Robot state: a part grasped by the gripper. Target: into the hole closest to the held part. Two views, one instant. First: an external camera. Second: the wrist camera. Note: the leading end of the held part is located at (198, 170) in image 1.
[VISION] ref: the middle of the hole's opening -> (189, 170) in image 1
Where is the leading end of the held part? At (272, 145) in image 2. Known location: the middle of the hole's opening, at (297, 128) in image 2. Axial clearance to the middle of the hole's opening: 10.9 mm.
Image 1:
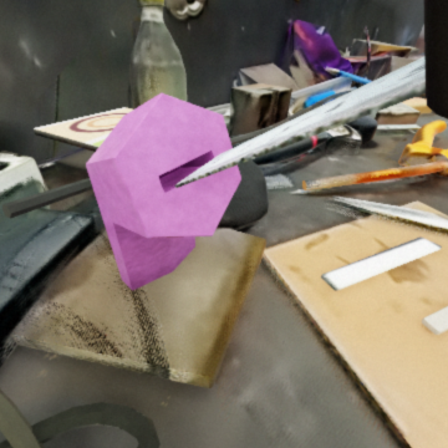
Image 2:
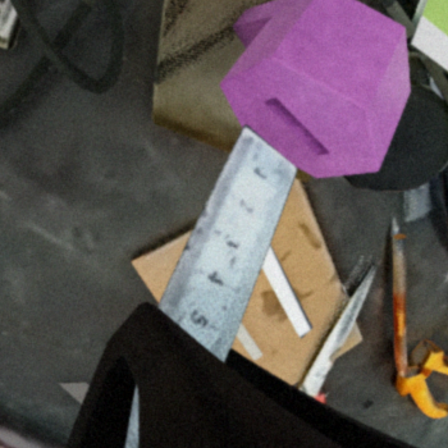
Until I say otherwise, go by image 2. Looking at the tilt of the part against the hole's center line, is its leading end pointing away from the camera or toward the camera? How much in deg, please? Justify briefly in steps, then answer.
If it were straight, the part would be seen about 63° from end-on
It's seen about 52° from end-on
Its tail end leans 63 - 52 = 11° toward the camera, so its leading end points away from the camera
Answer: away, 11°
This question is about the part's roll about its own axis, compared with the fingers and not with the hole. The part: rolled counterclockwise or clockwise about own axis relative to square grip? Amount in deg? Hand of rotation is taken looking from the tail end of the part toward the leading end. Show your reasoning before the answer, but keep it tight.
Across its leading end, its midline runs from (246, 124) to (297, 166)
Square in the fingers, that would run from (248, 123) to (295, 167)
So it's rolled about 7° counterclockwise
Answer: counterclockwise, 7°
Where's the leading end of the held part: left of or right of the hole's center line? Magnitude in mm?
left, 3.5 mm
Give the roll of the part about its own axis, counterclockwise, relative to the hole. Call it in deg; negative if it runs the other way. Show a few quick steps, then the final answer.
Across its leading end, its midline runs from (246, 124) to (297, 166)
Matched to the hole, that would run from (248, 123) to (295, 167)
So it's rolled about 6° counterclockwise
Answer: 6
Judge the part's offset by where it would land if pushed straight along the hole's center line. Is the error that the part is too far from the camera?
No
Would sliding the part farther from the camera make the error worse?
No
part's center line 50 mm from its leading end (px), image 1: (414, 75)
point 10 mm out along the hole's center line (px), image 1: (208, 169)
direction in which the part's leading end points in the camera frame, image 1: [-0.50, 0.18, 0.85]
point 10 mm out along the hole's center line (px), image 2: (282, 154)
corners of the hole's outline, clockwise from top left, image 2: (263, 101), (275, 96), (330, 153), (317, 155)
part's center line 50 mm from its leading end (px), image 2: (199, 317)
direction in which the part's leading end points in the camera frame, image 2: [0.29, -0.74, 0.60]
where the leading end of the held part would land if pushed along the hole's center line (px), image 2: (290, 116)
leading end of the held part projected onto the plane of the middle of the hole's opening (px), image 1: (178, 171)
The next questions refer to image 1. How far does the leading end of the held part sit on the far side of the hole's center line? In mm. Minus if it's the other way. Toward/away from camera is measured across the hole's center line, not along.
-4.8
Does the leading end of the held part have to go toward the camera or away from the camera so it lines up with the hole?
away
